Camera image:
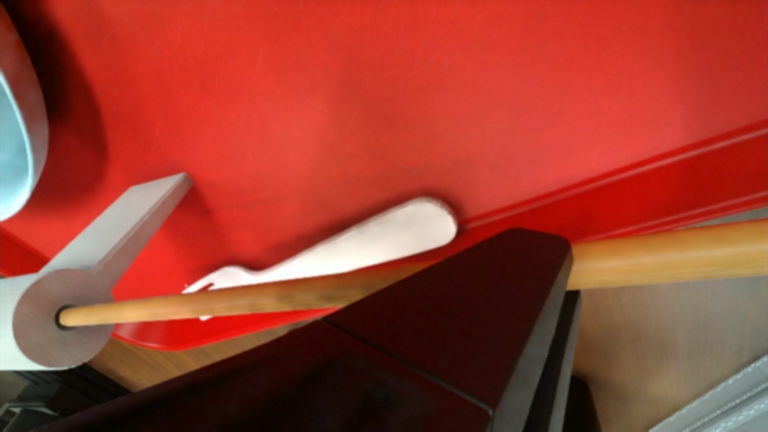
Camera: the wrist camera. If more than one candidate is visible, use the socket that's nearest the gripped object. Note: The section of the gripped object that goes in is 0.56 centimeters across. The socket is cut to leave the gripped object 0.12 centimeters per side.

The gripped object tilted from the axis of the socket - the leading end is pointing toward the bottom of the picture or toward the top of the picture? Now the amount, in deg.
0 deg
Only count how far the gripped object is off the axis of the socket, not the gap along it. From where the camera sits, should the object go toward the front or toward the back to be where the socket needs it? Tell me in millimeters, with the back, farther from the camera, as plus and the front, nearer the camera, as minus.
+2.0 mm
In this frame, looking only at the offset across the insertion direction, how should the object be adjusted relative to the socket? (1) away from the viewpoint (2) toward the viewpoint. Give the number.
1
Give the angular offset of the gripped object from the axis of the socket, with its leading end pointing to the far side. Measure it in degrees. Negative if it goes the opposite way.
-1
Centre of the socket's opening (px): (69, 317)
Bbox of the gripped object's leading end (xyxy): [57, 308, 76, 326]
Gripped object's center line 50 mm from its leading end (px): (190, 304)
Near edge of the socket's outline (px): (54, 318)
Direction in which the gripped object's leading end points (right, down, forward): [-0.90, 0.16, 0.41]
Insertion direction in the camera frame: [-0.90, 0.15, 0.42]
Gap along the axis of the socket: 2.4 mm
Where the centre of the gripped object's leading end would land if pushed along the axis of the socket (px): (62, 317)
